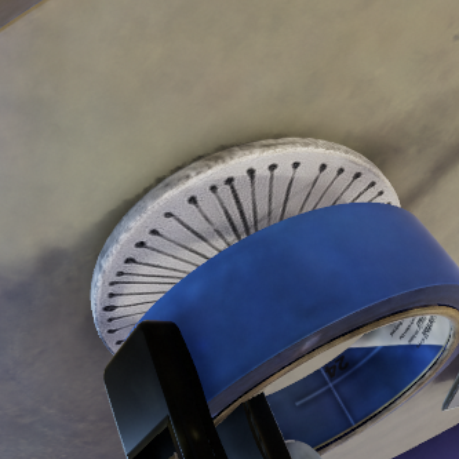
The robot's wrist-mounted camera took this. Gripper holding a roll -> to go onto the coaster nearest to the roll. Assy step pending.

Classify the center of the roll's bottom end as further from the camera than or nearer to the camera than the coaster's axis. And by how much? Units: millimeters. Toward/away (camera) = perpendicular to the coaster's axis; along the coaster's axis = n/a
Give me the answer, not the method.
11 mm nearer
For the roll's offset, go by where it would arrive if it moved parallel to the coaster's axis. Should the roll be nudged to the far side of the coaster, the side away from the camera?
Yes
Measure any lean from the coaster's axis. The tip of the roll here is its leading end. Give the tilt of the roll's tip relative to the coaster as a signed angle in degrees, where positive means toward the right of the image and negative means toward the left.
-4°
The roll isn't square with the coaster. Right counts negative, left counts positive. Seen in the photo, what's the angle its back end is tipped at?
-4°
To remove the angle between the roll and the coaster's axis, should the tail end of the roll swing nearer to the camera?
yes
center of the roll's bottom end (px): [285, 332]
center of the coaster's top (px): [258, 289]
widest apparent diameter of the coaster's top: 331 px
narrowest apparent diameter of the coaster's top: 202 px
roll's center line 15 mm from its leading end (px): [311, 377]
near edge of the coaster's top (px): [201, 173]
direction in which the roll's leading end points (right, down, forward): [-0.41, -0.78, 0.47]
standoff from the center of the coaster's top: 25 mm
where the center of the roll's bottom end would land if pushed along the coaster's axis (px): [253, 266]
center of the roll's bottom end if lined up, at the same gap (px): [288, 352]
